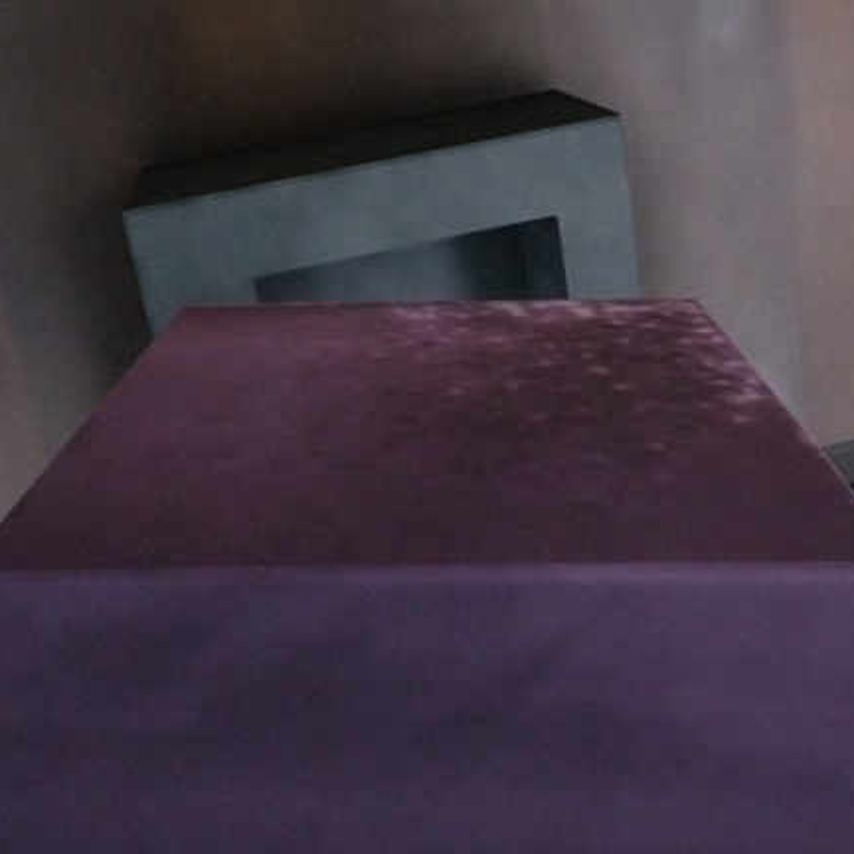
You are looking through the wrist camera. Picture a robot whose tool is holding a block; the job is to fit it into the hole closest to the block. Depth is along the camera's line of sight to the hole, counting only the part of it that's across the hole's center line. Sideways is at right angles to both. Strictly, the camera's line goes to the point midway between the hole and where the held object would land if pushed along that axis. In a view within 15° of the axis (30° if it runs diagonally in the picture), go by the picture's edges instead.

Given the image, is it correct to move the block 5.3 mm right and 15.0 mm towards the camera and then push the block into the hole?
Not yet. That move goes the wrong way. Tilt the block's back end 10° right and 5° away from the camera, pivoting on its leading end. Roll it 8° counterclockwise, as seen from its back end. Move the block 5.3 mm right and 15.0 mm away from the camera. Then guide it straight in.

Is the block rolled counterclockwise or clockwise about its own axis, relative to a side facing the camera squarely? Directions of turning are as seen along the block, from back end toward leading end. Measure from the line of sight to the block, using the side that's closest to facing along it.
counterclockwise
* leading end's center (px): (443, 539)
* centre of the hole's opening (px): (430, 394)
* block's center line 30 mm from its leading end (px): (439, 744)
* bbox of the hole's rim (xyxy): [244, 214, 596, 567]
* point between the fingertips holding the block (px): (442, 775)
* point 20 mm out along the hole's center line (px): (453, 445)
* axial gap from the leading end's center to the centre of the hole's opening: 67.0 mm
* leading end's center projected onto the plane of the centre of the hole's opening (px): (366, 326)
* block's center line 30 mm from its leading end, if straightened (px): (518, 746)
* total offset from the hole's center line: 16.0 mm
